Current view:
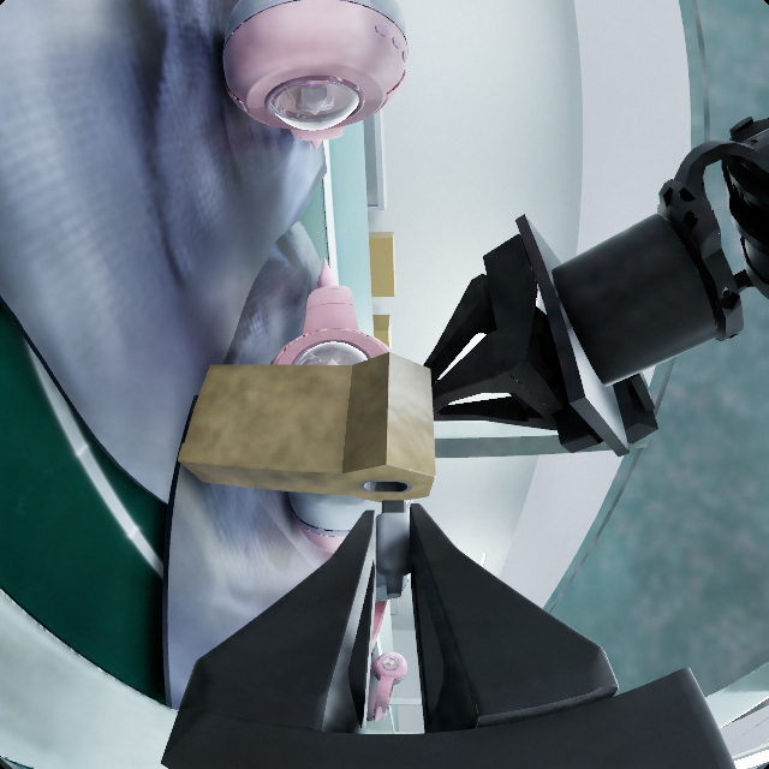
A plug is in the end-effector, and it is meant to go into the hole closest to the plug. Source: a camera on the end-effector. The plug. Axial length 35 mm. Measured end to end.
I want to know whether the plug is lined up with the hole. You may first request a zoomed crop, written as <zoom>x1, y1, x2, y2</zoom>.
<zoom>330, 470, 500, 640</zoom>
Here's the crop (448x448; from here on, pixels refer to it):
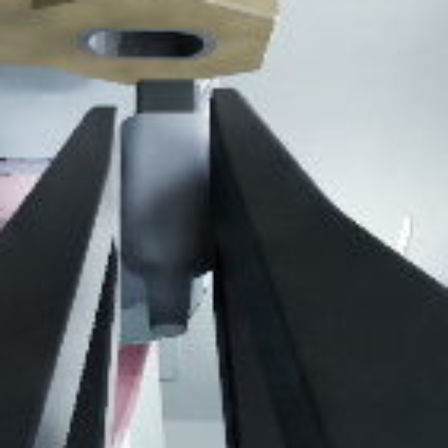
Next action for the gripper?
Swing the plug's back end 18 degrees away from the camera, pivoting on its leading end. Shift the plug 2.8 mm left. Then guide it straight in.
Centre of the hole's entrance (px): (146, 44)
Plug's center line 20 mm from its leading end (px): (168, 218)
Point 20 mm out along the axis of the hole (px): (142, 191)
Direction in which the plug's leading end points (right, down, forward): [0.01, -0.57, 0.82]
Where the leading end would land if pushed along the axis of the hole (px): (168, 44)
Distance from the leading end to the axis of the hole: 2.8 mm
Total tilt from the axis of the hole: 18 degrees
